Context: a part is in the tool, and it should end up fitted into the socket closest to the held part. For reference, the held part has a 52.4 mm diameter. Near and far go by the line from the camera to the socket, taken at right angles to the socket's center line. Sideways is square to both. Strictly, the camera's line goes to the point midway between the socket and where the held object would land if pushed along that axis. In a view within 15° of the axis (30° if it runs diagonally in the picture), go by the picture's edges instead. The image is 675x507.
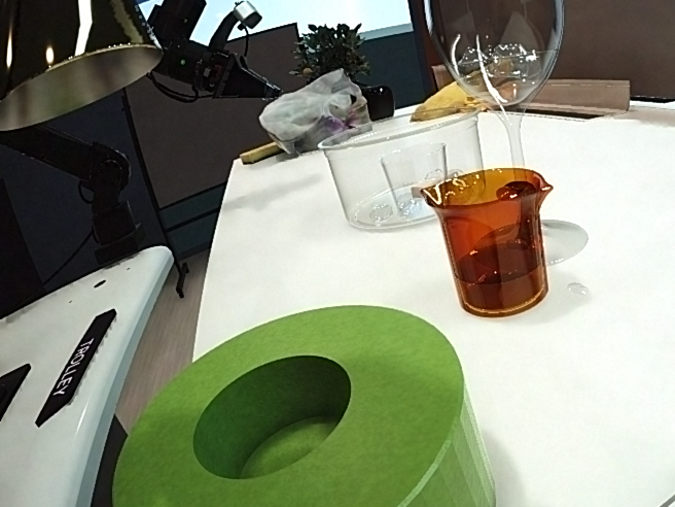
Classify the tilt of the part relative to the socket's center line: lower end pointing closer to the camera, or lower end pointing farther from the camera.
closer
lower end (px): (74, 89)
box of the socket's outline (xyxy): [193, 355, 351, 478]
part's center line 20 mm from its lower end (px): (62, 18)
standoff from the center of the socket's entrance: 10.14 cm
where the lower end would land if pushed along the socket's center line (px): (209, 415)
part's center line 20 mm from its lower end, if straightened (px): (61, 17)
